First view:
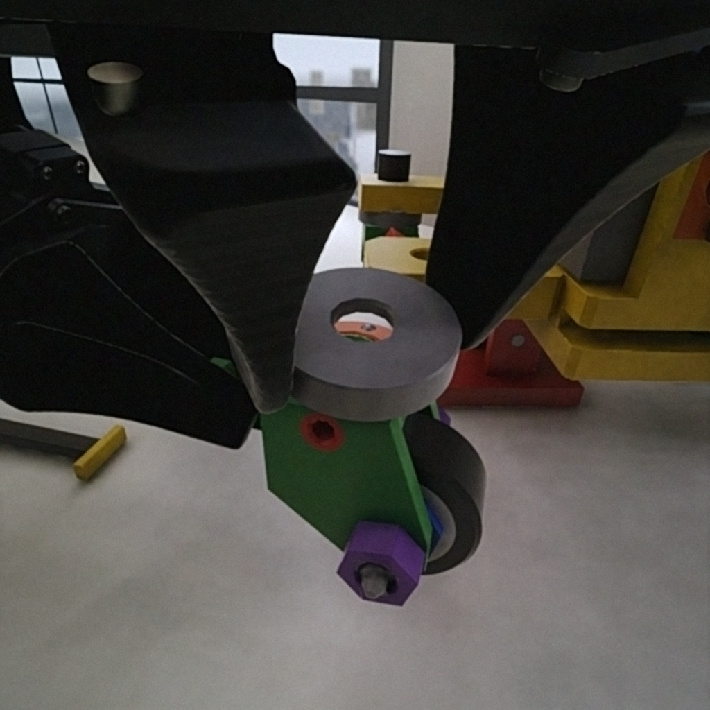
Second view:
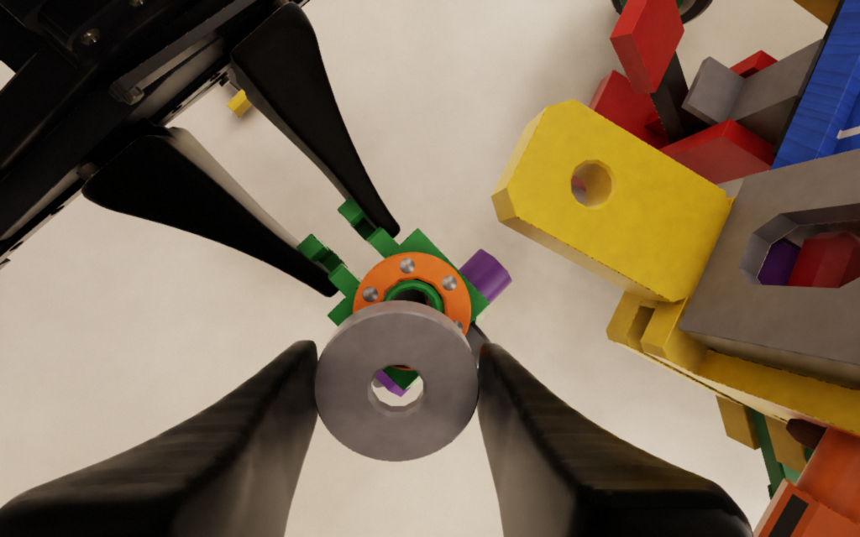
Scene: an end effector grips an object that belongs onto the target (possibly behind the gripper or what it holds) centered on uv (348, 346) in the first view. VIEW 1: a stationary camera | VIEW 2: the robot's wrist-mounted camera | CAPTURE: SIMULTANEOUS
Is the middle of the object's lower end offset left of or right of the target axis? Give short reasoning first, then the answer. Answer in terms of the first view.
Leading end at [361, 350], target at [348, 346]
Gap along the axis ≈ 8.7 mm
Pushed straight on, it lands at [361, 379]
Its miss has a component of 13.1 px right
Scale that way ≈ 3.55 px/mm
Offset = 13.1 / 3.55 = 3.7 mm
Final answer: Right
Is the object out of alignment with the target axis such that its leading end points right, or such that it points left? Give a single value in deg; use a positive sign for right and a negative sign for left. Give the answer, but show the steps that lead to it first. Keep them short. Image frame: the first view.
Leading end at [361, 350]
10 mm back along its center line: [364, 320]
If it were straight, that would be at [363, 315]
The difference has a component of 1.6 px right
At about 4.11 px/mm, that's 1.6 / 4.11 = 0.4 mm
Its rear end leans asin(0.4 / 10) = 2° that way, so its leading end points left
Final answer: -2
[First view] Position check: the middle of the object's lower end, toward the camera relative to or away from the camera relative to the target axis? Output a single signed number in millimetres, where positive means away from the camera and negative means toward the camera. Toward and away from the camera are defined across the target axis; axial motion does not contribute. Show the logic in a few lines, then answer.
Leading end at [361, 350], target at [348, 346]
Gap along the axis ≈ 8.7 mm
Pushed straight on, it lands at [361, 379]
Its miss has a component of 33.2 px toward the camera
Scale that way ≈ 1.8 px/mm
Offset = 33.2 / 1.8 = 18.4 mm
Final answer: -18.4
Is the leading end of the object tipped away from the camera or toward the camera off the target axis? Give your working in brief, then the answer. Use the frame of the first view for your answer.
Leading end at [361, 350]
10 mm back along its center line: [364, 320]
If it were straight, that would be at [363, 315]
The difference has a component of 4.0 px toward the camera
At about 1.75 px/mm, that's 4.0 / 1.75 = 2.3 mm
Its rear end leans asin(2.3 / 10) = 13° that way, so its leading end points away from the camera
Final answer: Away
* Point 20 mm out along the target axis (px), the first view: [349, 282]
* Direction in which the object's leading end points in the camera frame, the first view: [-0.06, 0.73, 0.68]
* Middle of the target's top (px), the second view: [413, 311]
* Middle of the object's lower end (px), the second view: [398, 372]
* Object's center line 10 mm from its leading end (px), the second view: [397, 389]
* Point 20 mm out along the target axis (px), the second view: [420, 318]
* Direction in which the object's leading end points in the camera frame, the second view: [-0.06, -0.21, 0.98]
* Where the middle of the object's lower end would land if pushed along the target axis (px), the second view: [396, 365]
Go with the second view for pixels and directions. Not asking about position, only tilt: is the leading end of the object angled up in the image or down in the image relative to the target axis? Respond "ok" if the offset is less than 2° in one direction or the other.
Up
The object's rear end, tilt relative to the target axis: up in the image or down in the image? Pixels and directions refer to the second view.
Down
